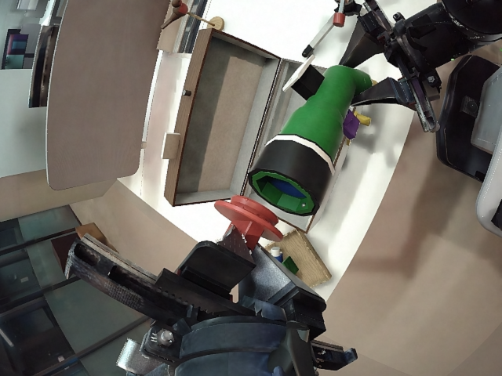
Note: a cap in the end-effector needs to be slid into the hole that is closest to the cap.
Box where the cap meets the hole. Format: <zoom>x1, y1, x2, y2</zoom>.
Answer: <zoom>200, 150, 320, 270</zoom>
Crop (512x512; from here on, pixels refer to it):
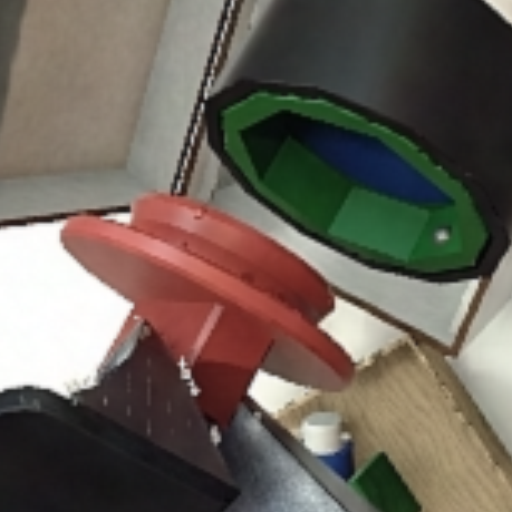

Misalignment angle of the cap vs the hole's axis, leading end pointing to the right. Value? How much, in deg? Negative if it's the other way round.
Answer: -2

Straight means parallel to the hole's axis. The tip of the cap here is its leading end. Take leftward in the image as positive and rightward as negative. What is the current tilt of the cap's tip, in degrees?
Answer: 2°

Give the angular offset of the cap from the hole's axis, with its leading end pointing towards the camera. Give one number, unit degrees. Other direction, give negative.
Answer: 5

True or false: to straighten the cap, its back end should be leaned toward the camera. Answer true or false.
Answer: true

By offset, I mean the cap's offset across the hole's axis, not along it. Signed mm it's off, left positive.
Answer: 12 mm

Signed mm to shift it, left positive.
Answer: -12 mm

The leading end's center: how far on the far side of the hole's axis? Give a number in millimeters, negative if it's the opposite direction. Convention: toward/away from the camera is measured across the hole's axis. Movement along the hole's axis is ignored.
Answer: 7

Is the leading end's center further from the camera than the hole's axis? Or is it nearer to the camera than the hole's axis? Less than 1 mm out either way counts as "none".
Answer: further

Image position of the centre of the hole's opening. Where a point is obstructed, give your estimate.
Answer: (349, 191)

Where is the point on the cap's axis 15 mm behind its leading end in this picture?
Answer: (197, 322)

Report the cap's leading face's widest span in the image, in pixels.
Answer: 226

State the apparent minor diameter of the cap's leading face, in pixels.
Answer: 53

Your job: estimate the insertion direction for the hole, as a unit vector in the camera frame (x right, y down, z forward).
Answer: [0.48, -0.79, 0.38]

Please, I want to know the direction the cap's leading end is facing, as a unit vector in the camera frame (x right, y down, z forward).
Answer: [0.47, -0.83, 0.30]

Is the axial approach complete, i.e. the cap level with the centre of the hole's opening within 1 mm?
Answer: no

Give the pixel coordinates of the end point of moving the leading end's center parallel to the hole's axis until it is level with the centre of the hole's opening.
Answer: (283, 171)
